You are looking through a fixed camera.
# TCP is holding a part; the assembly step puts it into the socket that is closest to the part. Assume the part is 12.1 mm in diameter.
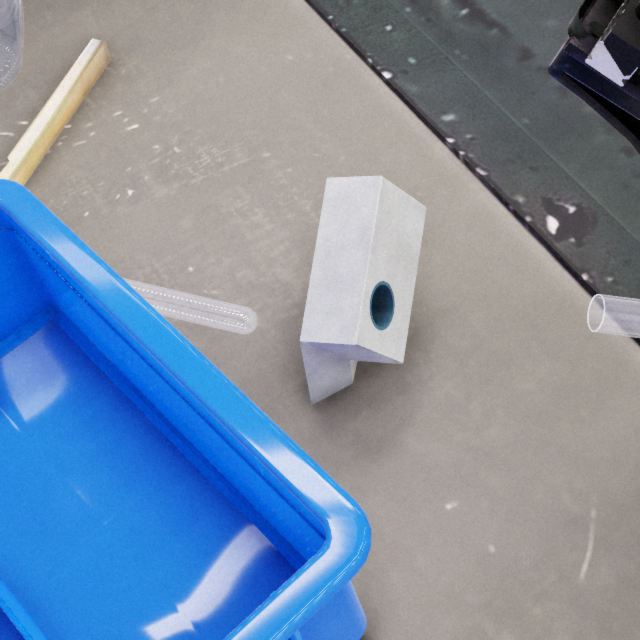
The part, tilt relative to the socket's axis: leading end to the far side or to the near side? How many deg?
6 deg to the far side
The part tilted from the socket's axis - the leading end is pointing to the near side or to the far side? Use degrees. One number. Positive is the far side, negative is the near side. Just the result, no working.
6
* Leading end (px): (595, 312)
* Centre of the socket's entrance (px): (382, 305)
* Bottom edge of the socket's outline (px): (381, 327)
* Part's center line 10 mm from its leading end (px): (625, 316)
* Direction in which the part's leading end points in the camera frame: [-0.76, -0.13, 0.63]
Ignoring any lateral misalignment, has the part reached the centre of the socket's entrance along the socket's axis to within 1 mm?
No
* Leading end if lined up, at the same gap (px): (596, 314)
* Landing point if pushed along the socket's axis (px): (381, 304)
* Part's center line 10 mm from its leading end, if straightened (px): (627, 314)
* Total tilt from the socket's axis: 8 deg
